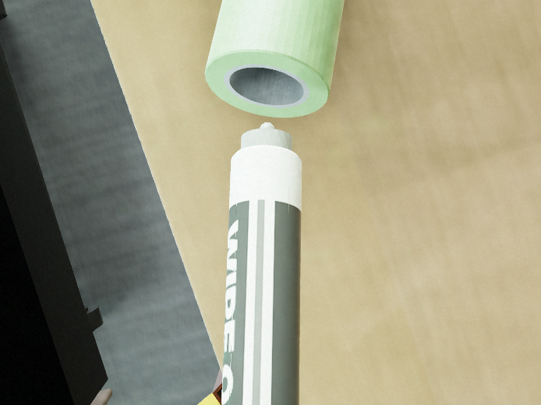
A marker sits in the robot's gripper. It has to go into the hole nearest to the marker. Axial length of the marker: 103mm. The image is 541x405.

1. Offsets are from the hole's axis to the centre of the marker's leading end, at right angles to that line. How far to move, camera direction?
5.8 mm away from the camera.
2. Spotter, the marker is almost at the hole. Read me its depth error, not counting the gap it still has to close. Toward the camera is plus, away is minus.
+5.8 mm
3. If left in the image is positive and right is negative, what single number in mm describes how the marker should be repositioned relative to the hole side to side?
+2.1 mm
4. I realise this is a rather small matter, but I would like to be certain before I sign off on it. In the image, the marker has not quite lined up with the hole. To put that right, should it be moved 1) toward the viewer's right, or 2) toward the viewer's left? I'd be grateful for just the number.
2
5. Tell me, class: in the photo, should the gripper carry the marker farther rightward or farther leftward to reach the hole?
It should carry it farther leftward.
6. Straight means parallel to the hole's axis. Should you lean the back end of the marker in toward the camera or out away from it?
toward
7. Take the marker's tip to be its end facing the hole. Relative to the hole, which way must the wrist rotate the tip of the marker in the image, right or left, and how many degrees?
Right, 9 degrees
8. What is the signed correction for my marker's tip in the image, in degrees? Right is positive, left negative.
9°
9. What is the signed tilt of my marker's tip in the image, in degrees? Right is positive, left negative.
-9°
